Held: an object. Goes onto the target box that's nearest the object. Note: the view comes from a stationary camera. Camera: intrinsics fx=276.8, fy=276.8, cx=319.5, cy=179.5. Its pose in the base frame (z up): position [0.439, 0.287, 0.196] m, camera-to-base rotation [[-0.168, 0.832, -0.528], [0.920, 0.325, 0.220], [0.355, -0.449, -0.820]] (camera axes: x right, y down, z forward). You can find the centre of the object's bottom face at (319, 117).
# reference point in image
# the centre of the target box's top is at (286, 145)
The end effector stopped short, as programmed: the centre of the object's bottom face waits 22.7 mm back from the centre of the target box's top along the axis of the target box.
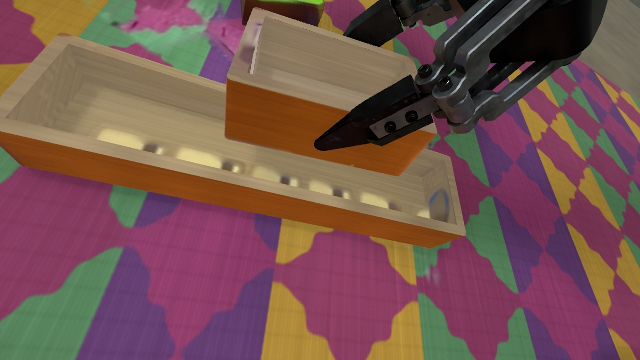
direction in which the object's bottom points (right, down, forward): [-0.29, 0.57, 0.77]
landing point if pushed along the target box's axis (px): (308, 136)
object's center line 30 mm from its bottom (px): (334, 79)

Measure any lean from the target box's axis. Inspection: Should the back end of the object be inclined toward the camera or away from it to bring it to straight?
The back end should be inclined 6° toward the camera.

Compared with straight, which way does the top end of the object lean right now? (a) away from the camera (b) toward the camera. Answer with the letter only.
a
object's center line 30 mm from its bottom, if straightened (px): (338, 84)

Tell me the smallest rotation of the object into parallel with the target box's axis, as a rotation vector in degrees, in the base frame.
[-5, 7, 0]

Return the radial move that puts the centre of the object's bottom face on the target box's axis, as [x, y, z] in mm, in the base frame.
[14.6, -13.7, 0.0]

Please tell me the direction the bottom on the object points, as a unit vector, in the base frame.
[0.12, 0.09, -0.99]

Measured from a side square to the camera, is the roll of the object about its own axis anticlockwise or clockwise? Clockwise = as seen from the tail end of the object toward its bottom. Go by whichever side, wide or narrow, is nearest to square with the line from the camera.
anticlockwise

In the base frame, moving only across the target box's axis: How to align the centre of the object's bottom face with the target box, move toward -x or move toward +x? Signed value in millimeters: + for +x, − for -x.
14.6

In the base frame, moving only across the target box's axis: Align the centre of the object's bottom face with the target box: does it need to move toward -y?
yes

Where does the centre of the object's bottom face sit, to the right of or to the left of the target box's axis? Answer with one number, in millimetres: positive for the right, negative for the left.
11.2

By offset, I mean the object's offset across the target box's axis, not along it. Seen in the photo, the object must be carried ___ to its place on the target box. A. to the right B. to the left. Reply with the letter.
B

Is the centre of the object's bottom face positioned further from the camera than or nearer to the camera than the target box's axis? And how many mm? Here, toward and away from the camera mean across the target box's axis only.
further, 16.6 mm

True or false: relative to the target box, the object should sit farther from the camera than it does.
False
